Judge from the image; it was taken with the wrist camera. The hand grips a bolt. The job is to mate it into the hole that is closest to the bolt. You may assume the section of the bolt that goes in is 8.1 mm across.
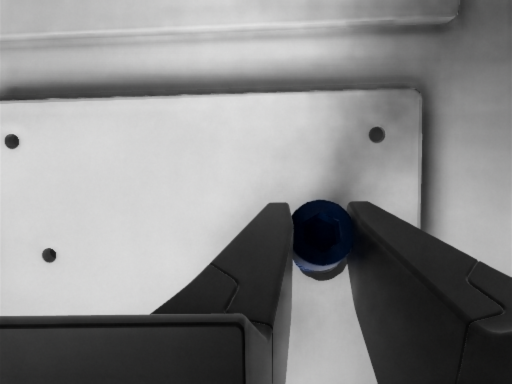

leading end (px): (308, 253)
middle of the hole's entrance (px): (321, 256)
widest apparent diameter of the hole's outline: 37 px
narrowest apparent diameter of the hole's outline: 35 px
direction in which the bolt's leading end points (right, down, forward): [0.01, 0.26, 0.97]
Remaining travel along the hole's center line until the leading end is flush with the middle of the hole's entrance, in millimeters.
Unclear from nearly end-on: roughly 0 to 8 mm. A look from the side would help.
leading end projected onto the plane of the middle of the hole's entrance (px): (308, 250)
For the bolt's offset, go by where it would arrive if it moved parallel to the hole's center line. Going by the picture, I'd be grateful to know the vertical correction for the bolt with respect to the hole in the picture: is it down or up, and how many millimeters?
Down, 1 mm
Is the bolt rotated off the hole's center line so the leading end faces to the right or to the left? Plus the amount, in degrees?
left, 5.5°
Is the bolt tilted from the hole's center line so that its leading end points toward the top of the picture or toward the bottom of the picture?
down
